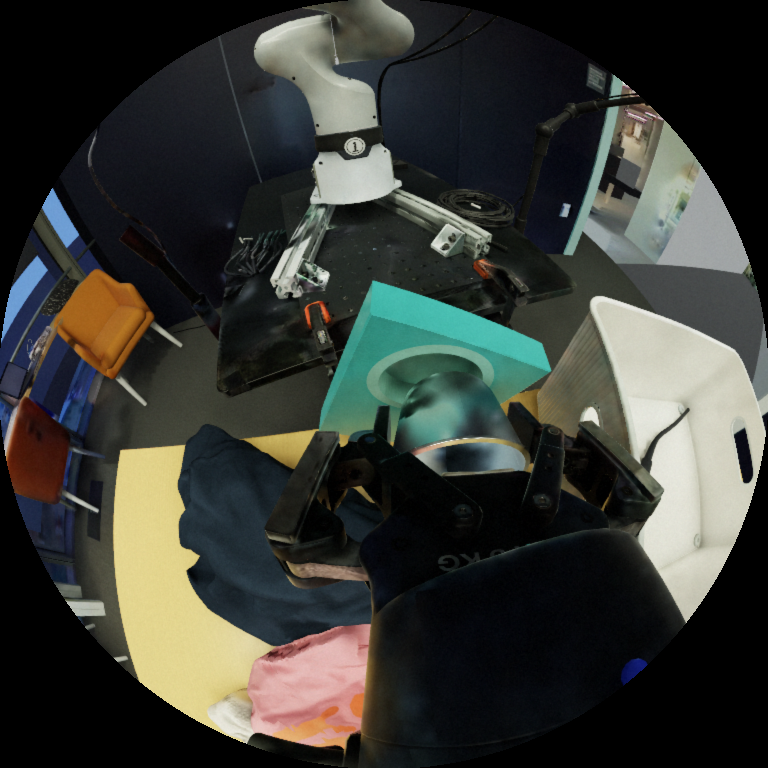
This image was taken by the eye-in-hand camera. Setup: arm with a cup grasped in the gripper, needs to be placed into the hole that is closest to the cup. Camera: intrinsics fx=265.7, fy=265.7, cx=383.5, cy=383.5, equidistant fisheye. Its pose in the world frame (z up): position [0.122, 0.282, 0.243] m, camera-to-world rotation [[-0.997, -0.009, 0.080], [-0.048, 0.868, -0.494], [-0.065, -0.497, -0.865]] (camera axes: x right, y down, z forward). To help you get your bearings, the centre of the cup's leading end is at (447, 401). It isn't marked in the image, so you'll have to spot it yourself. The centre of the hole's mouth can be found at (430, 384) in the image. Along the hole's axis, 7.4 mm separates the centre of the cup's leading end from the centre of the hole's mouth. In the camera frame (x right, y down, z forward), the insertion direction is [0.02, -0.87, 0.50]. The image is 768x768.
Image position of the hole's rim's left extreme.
(379, 389)
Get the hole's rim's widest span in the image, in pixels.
105 px
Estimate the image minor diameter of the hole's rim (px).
53 px
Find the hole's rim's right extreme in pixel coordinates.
(482, 379)
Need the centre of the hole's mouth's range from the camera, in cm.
17.0 cm
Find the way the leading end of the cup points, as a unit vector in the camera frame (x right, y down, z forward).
[0.03, -0.70, 0.71]
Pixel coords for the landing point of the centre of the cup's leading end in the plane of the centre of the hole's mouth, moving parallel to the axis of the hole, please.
(446, 391)
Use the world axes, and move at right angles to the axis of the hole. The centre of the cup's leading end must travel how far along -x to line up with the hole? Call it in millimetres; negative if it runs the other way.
-11
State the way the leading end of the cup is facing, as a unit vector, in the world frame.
[0.03, -0.96, -0.27]
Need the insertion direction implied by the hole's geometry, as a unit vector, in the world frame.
[0.02, -1.00, 0.00]
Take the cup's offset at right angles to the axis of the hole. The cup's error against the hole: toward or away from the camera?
Away
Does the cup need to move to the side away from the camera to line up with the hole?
No
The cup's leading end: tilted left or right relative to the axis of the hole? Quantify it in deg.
left, 2.8 deg
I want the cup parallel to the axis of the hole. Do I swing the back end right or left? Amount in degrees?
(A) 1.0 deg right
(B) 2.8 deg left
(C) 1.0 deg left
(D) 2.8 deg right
B
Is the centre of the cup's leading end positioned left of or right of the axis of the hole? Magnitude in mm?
right, 10 mm
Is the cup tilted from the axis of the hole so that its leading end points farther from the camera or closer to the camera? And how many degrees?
farther, 15.3 deg
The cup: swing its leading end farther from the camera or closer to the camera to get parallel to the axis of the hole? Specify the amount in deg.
closer, 15.3 deg
